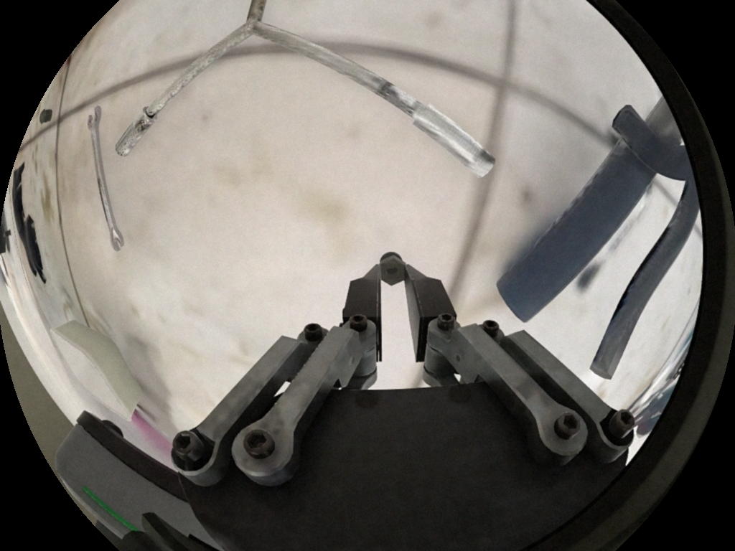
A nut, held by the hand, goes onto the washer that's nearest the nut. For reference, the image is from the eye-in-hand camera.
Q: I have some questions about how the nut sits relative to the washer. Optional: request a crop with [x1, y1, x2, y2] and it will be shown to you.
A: [360, 220, 460, 320]
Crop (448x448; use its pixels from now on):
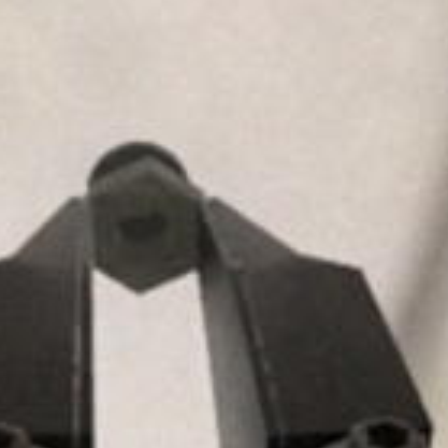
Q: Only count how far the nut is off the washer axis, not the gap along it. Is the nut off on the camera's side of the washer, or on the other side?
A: the other side
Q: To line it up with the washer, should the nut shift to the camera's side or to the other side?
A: the camera's side
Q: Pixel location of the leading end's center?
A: (142, 215)
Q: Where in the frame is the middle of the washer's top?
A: (138, 198)
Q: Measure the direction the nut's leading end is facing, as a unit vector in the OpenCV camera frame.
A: [0.04, -0.43, 0.90]
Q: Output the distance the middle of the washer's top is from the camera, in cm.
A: 14.1 cm
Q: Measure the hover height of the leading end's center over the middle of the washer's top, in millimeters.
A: 2
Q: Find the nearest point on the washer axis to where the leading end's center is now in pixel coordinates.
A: (139, 204)
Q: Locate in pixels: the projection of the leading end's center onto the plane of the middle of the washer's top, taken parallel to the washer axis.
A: (142, 209)
